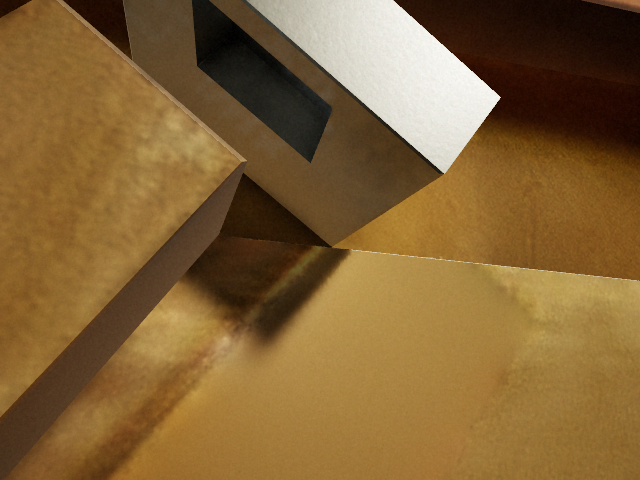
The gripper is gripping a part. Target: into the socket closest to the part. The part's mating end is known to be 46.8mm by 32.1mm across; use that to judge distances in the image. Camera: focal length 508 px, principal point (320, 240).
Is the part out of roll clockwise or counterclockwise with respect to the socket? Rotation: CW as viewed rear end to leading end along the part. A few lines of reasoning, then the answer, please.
Across its leading end, its midline runs from (56, 51) to (236, 205)
Matched to the socket, that would run from (56, 53) to (237, 203)
So it's rolled about 2° clockwise
Final answer: Clockwise

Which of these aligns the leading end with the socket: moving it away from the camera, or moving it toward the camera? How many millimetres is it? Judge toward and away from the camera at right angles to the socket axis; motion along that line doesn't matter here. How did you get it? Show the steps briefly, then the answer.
Leading end at (148, 129), socket at (258, 85)
Gap along the axis ≈ 36.8 mm
Pushed straight in, it lands at (264, 18)
Its miss has a component of 49.0 px toward the camera
Scale that way ≈ 2.0 px/mm
Offset = 49.0 / 2.0 = 24.5 mm
Final answer: Away, 24.5 mm

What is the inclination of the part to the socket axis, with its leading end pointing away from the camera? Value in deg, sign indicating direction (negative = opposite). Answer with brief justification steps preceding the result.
If it were straight, the part would be seen about 75° from end-on
It's seen about 62° from end-on
Its rear end leans 75 - 62 = 13° toward the camera, so its leading end points away from the camera
Final answer: +13

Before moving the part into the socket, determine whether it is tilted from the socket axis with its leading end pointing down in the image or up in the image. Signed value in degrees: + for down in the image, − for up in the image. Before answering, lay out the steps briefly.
Leading end at (148, 129)
20 mm back along its center line: (70, 192)
If it were straight, that would be at (73, 201)
The difference has a component of 7.3 px up in the image
At about 5.94 px/mm, that's 7.3 / 5.94 = 1.2 mm
Its rear end leans asin(1.2 / 20) = 3° that way, so its leading end points down in the image
Final answer: +3

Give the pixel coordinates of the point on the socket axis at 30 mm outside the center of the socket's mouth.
(183, 161)

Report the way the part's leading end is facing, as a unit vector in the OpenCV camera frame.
[0.51, -0.67, 0.53]

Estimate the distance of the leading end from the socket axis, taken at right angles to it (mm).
26.5 mm
